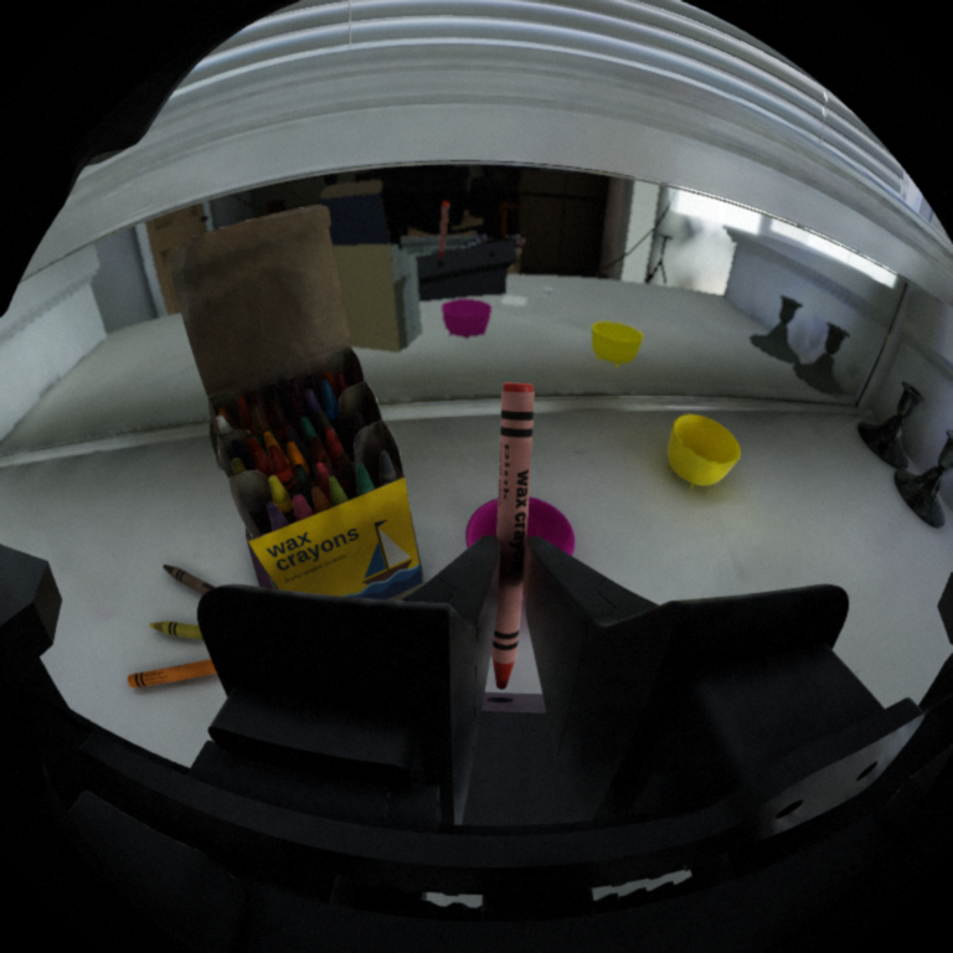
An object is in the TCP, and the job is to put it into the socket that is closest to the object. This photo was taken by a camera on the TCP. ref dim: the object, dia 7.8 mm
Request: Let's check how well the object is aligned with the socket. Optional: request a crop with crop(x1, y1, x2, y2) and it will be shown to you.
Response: crop(430, 600, 570, 740)
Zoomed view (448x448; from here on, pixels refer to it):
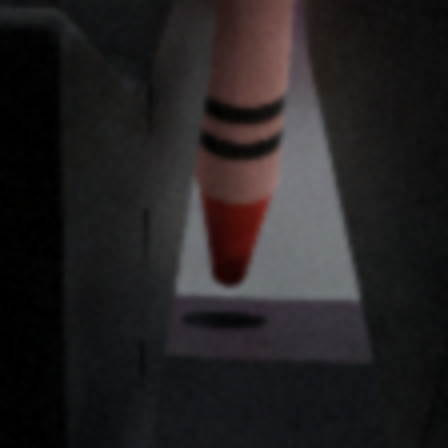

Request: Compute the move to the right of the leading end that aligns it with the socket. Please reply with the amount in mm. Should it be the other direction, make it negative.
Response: -0.3

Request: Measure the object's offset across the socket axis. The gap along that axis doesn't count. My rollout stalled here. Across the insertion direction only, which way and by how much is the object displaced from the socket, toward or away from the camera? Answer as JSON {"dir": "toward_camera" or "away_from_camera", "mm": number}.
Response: {"dir": "toward_camera", "mm": 8.5}

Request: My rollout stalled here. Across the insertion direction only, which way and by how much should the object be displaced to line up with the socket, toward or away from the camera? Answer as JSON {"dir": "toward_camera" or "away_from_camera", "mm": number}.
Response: {"dir": "away_from_camera", "mm": 8.5}

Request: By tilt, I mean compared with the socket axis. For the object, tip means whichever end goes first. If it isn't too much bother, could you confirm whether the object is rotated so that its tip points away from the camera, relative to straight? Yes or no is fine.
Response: Yes

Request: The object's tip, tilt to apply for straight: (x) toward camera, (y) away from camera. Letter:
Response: x
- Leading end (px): [228, 278]
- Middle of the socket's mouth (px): [224, 320]
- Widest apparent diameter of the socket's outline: 88 px
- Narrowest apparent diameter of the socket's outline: 17 px
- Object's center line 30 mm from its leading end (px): [246, 31]
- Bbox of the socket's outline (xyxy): [180, 311, 267, 329]
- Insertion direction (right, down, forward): [-0.04, 0.95, -0.32]
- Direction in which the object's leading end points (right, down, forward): [-0.02, 0.97, 0.24]
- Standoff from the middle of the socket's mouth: 6.2 mm
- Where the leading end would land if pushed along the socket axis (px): [226, 337]
